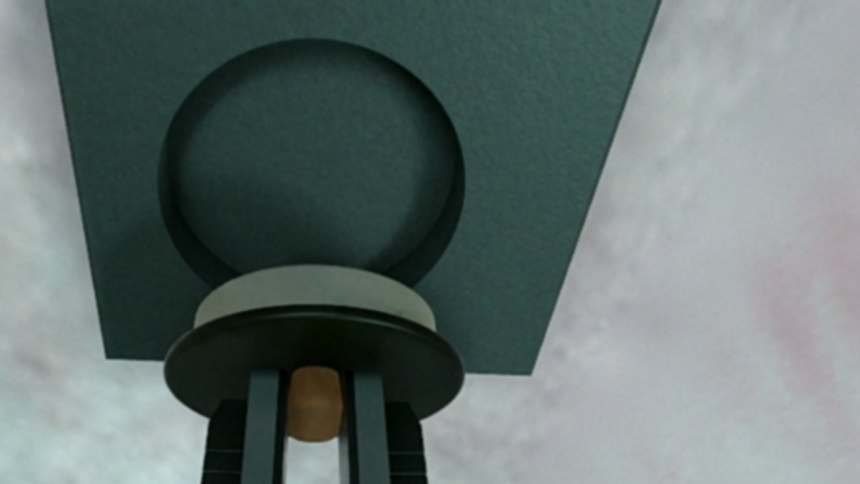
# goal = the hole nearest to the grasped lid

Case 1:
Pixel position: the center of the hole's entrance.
(312, 200)

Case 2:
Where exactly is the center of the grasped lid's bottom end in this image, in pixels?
(315, 328)

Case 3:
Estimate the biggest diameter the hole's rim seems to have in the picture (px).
308 px

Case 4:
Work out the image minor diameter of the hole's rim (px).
282 px

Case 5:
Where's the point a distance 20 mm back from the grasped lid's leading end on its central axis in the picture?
(314, 419)

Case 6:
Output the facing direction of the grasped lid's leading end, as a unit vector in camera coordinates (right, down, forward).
[0.00, -0.92, 0.40]

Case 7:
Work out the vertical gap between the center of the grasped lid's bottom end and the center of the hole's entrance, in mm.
13.2 mm

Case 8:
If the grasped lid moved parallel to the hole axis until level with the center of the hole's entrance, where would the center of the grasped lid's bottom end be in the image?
(314, 291)

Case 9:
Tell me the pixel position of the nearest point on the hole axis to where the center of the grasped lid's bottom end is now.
(312, 234)

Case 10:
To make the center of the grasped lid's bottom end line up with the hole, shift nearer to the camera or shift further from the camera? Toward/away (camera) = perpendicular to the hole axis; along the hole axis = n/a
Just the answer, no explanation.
nearer

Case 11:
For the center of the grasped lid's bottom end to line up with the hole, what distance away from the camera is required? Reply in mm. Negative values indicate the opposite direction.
-22.0

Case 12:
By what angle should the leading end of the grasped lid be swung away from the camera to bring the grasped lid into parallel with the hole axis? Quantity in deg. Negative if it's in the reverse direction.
24
